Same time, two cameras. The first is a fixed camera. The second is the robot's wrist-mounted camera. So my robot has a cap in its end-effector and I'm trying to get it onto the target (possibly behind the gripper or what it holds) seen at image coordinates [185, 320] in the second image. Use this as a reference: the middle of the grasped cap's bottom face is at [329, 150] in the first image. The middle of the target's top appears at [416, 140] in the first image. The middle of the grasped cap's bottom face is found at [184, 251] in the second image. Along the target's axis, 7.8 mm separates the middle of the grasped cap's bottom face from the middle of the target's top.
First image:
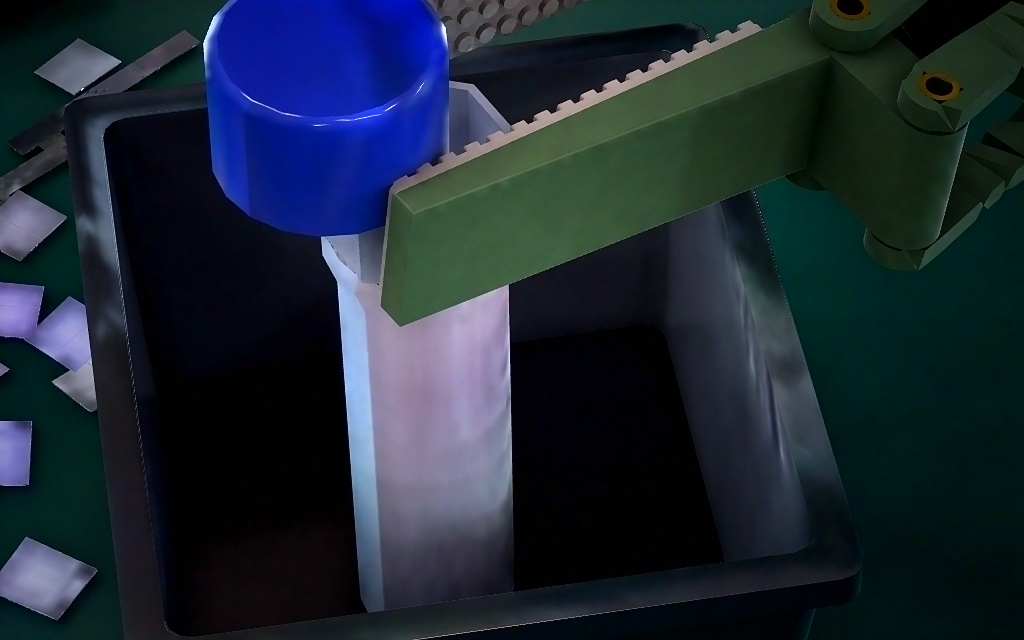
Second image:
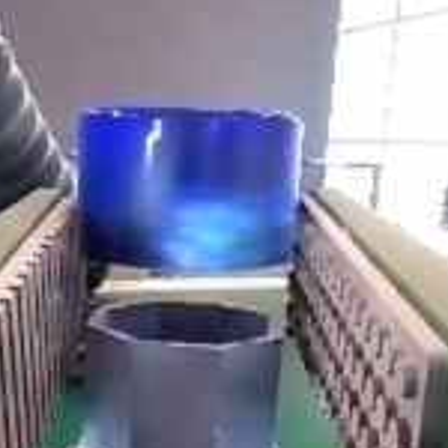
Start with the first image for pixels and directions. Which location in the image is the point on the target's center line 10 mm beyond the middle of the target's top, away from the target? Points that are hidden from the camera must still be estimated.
[413, 92]

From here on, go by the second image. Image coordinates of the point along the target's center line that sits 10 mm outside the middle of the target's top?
[189, 251]

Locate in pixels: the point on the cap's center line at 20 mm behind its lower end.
[189, 121]

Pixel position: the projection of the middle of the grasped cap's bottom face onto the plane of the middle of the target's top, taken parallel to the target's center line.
[182, 298]

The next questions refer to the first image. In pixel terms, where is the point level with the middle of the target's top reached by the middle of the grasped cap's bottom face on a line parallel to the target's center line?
[332, 187]

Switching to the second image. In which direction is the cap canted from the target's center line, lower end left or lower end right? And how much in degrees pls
Right, 1°

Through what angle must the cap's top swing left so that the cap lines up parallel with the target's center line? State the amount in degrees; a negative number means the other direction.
-1

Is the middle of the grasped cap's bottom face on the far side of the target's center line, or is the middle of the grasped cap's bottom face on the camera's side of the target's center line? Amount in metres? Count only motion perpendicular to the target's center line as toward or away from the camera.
Far side, 0.0152 m

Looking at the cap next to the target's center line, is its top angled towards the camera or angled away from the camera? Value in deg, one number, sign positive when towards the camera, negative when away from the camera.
1

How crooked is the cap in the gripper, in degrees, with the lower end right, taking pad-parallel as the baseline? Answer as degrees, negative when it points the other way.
-2
